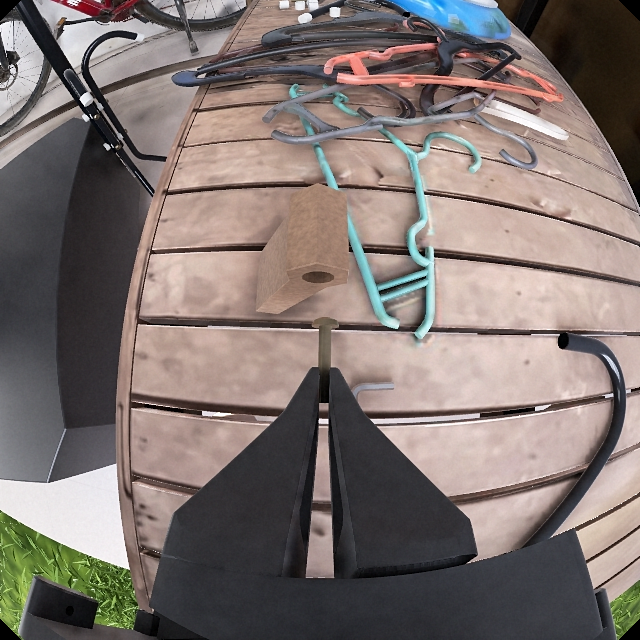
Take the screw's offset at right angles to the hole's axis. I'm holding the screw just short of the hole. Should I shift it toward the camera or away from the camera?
I should shift it toward the camera.

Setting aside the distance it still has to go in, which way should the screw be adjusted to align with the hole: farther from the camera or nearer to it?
Nearer

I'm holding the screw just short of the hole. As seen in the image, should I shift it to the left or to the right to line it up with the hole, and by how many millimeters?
To the left, 2.9 mm

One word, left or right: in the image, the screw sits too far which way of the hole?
right

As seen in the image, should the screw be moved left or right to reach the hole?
Left
